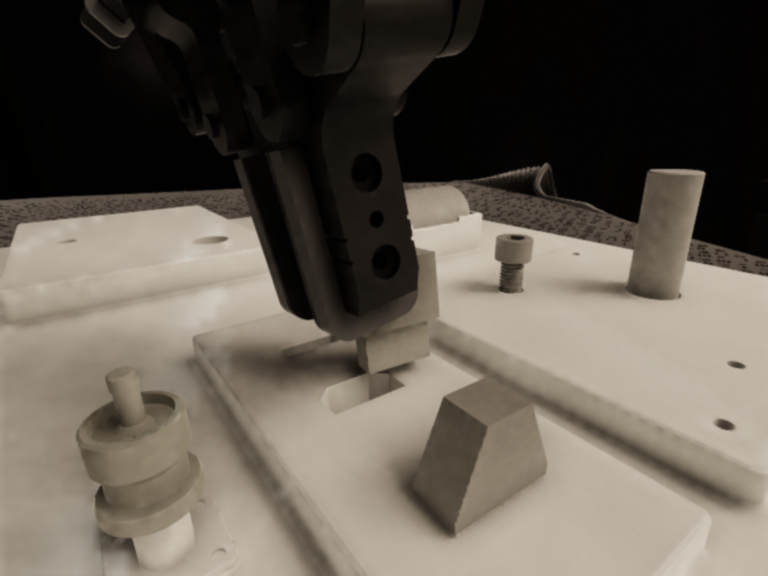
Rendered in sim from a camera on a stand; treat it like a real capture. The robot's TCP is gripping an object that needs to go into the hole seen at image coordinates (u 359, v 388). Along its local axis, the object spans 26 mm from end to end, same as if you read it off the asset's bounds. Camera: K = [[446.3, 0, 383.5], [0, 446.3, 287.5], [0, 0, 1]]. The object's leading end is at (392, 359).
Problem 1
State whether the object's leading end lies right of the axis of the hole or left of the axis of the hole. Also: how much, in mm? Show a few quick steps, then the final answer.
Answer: Bottom at (392, 359), hole at (359, 388)
Gap along the axis ≈ 3.1 mm
Pushed straight in, it lands at (393, 370)
Its miss has a component of 33.7 px right
Scale that way ≈ 4.18 px/mm
Offset = 33.7 / 4.18 = 8.1 mm
=> Right, 8.1 mm
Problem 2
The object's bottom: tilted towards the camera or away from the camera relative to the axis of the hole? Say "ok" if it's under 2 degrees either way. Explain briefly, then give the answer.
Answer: If it were straight, the object would be seen about 61° from end-on
It's seen about 66° from end-on
Its rear end leans 66 - 61 = 5° away from the camera, so its bottom points towards the camera
=> Towards
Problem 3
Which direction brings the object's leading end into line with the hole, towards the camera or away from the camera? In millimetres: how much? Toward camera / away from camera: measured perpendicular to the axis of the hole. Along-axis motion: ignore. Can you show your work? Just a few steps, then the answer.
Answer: Bottom at (392, 359), hole at (359, 388)
Gap along the axis ≈ 3.1 mm
Pushed straight in, it lands at (393, 370)
Its miss has a component of 17.9 px away from the camera
Scale that way ≈ 2.22 px/mm
Offset = 17.9 / 2.22 = 8.1 mm
=> Towards, 8.1 mm
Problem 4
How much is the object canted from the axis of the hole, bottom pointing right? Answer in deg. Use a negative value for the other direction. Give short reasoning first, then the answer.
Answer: Bottom at (392, 359)
10 mm back along its center line: (388, 320)
If it were straight, that would be at (392, 321)
The difference has a component of 3.4 px left
At about 4.18 px/mm, that's 3.4 / 4.18 = 0.8 mm
Its rear end leans asin(0.8 / 10) = 5° that way, so its bottom points right
=> +5
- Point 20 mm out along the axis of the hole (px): (356, 308)
